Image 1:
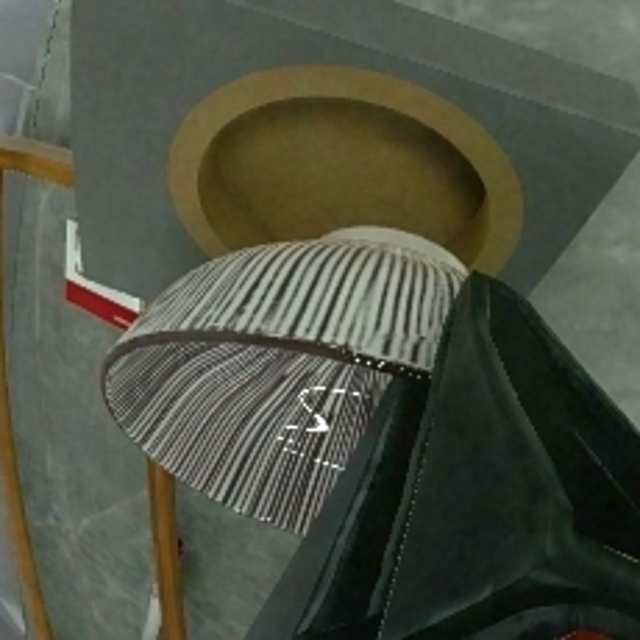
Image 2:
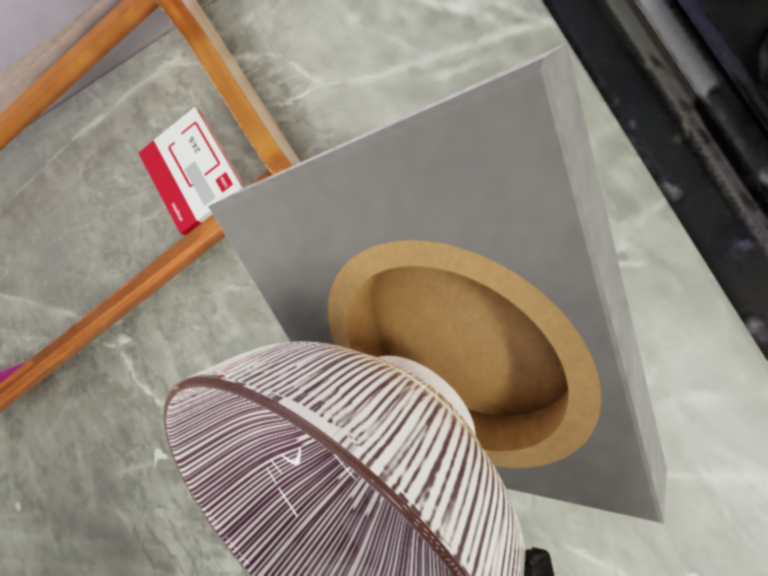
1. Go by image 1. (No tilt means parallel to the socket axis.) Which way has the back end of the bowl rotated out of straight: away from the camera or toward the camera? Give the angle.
Toward the camera, 1.6°

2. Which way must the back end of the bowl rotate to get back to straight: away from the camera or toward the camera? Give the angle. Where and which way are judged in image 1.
Away from the camera, 1.6°

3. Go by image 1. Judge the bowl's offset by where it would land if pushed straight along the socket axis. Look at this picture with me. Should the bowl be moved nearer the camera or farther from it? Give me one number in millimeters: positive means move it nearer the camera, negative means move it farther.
+22.6 mm

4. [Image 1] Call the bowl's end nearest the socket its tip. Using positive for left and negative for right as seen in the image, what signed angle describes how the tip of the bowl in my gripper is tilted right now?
-5.9°

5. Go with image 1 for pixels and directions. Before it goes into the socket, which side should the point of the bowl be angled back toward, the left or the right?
It should be angled back toward the left.

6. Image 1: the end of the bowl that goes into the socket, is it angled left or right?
right

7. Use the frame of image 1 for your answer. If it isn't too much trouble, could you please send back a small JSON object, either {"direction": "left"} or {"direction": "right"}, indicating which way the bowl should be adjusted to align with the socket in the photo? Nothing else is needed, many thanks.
{"direction": "left"}

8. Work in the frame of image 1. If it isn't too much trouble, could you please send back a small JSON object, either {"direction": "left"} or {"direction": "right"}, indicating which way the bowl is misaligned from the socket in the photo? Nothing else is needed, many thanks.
{"direction": "right"}
